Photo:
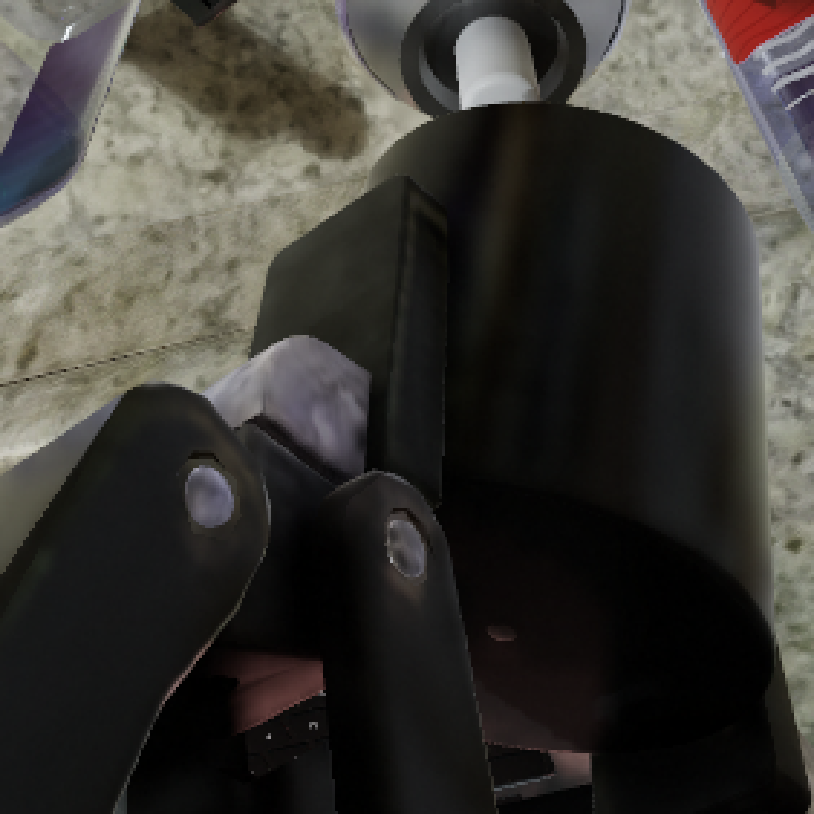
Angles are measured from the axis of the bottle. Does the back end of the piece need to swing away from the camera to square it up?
No
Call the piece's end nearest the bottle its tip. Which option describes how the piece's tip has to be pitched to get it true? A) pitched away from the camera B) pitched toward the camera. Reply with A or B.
A
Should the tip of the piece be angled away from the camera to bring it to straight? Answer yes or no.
yes
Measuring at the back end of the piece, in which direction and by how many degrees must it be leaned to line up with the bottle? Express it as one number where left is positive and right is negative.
-14.5°
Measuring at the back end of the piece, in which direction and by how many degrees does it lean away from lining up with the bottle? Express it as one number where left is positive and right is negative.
+14.5°
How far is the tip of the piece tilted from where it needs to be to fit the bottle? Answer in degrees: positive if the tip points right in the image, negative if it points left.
+14.5°
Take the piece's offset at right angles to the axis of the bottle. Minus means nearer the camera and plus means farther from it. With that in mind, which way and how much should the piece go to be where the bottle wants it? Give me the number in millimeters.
-2.3 mm
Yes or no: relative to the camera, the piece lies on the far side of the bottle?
Yes
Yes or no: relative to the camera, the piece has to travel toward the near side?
Yes
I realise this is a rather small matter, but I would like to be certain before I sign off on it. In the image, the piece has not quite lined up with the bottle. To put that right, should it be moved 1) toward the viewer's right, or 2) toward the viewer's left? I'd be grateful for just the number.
2
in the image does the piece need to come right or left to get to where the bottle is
left
